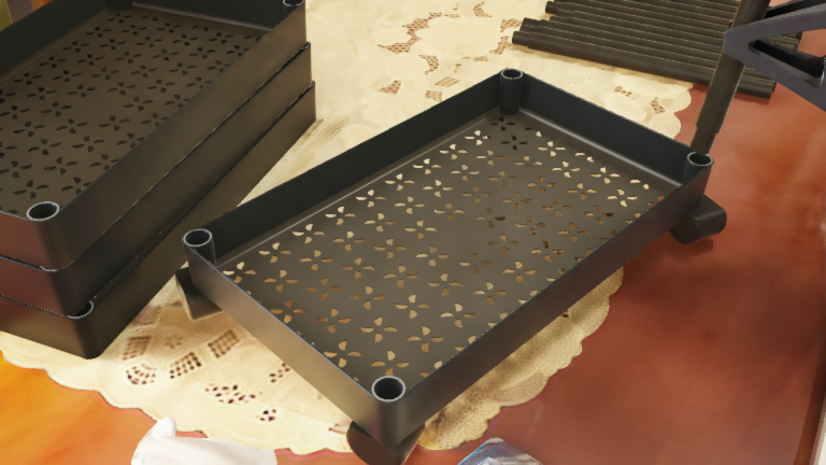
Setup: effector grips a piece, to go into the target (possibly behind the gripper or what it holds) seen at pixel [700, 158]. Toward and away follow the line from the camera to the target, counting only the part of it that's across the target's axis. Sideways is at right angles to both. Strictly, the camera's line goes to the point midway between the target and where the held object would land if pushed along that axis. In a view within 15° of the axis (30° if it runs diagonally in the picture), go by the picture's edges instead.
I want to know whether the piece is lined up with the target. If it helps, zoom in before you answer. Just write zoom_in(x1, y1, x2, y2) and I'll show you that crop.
zoom_in(650, 80, 760, 190)
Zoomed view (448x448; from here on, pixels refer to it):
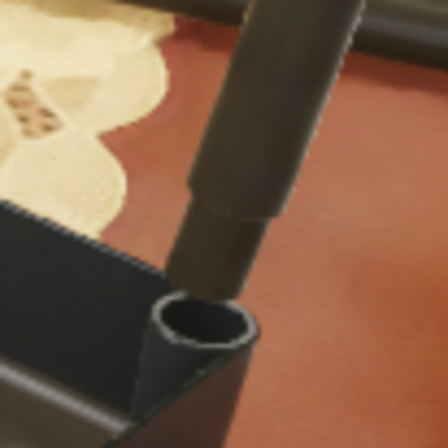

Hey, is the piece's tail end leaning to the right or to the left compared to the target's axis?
right

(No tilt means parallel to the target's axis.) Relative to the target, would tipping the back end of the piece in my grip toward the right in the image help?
No

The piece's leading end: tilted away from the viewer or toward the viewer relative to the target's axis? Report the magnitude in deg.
4° toward

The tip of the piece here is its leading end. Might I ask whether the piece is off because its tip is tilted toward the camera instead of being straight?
Yes
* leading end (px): (202, 282)
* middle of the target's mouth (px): (203, 320)
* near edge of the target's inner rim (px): (198, 341)
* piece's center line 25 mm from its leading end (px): (250, 154)
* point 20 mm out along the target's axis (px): (228, 220)
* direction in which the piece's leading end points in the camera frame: [-0.12, 0.79, 0.60]
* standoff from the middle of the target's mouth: 8.4 mm
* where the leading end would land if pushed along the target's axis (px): (192, 324)
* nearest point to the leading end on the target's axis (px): (214, 278)
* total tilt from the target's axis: 7°
